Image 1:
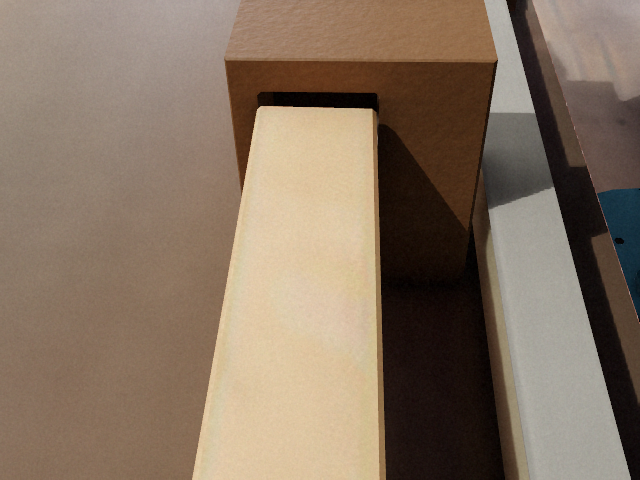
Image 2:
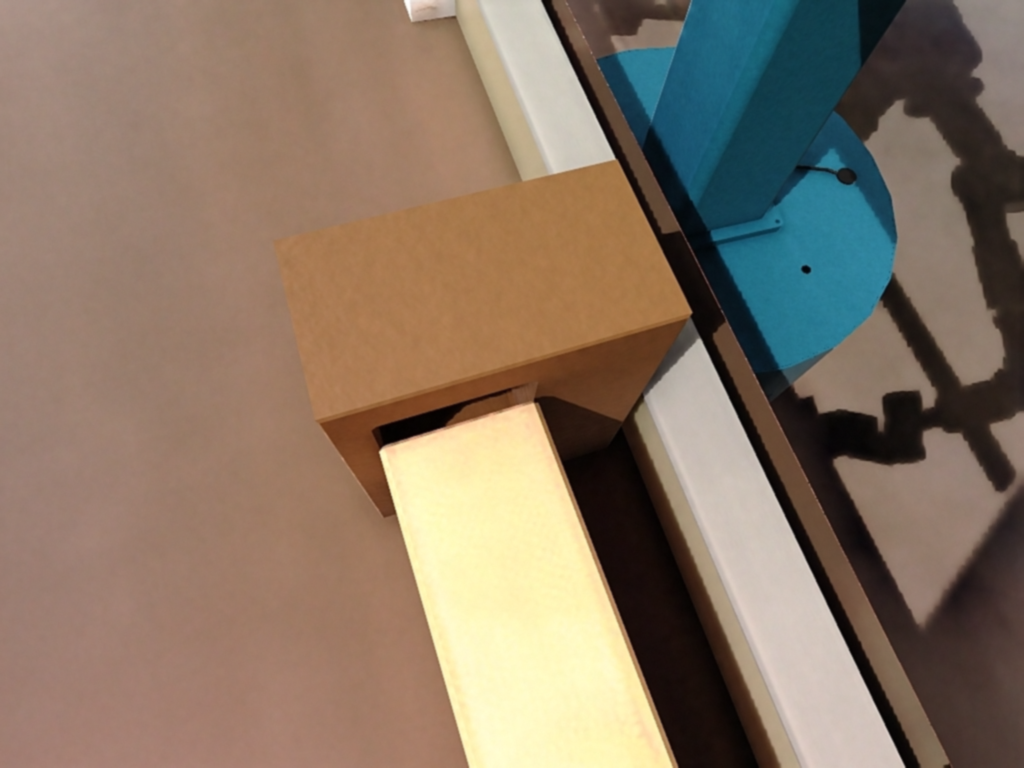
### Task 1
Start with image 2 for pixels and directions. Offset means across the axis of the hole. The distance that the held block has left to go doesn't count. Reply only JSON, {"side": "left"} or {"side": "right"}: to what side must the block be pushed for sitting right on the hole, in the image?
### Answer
{"side": "right"}
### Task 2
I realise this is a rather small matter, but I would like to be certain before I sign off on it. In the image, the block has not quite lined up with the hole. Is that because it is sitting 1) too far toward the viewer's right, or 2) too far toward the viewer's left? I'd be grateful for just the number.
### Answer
2
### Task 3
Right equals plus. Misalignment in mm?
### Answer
-0.8 mm
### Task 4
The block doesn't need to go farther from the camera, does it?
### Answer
No, it doesn't.
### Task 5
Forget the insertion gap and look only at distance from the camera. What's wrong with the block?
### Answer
Too far from the camera.
